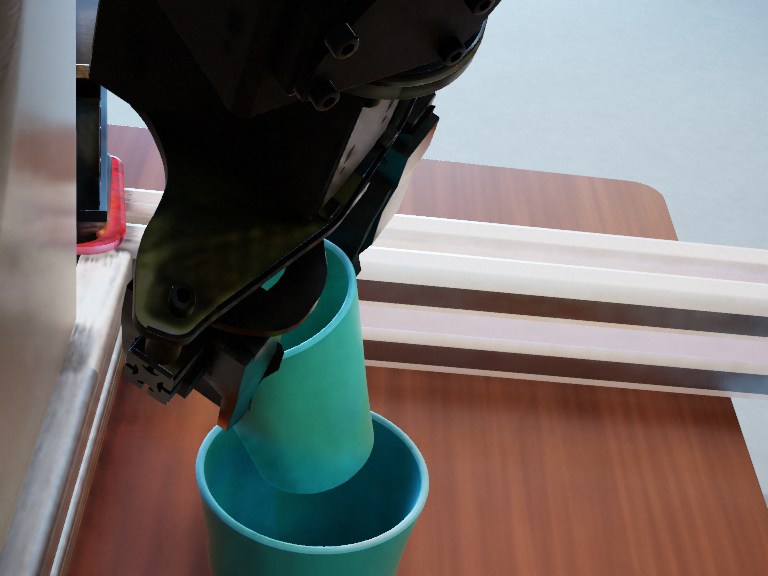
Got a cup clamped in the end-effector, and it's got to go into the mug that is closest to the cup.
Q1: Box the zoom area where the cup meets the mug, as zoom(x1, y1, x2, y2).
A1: zoom(130, 216, 490, 576)
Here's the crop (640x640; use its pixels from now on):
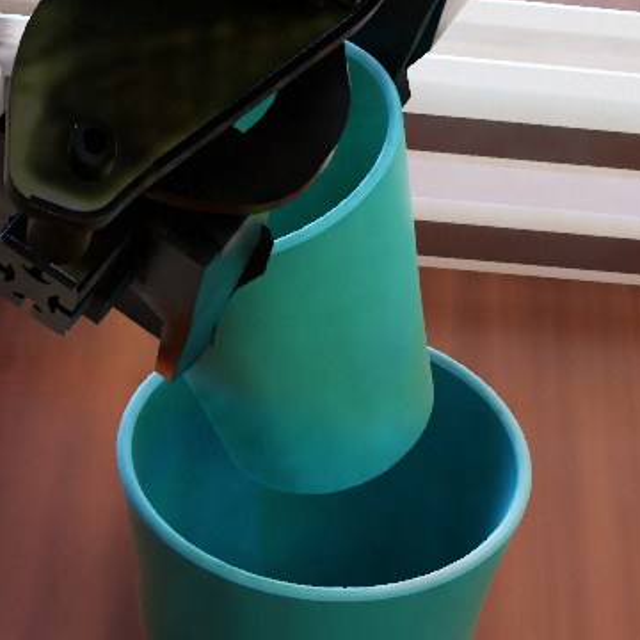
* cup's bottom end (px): (329, 411)
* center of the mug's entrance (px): (326, 447)
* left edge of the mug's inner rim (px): (132, 425)
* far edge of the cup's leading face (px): (333, 330)
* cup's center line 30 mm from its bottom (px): (279, 264)
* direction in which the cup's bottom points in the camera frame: [0.18, 0.72, 0.67]
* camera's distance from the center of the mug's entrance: 34.7 cm
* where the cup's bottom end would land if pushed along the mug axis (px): (324, 448)
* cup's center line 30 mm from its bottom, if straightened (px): (349, 237)
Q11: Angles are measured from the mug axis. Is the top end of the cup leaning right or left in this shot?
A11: Left.
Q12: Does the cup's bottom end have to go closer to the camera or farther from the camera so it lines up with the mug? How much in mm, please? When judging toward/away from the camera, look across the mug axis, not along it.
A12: 0 mm
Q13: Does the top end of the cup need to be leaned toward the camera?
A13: No
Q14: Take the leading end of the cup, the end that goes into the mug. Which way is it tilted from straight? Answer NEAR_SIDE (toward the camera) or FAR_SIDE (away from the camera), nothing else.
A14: FAR_SIDE
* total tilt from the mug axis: 20 degrees
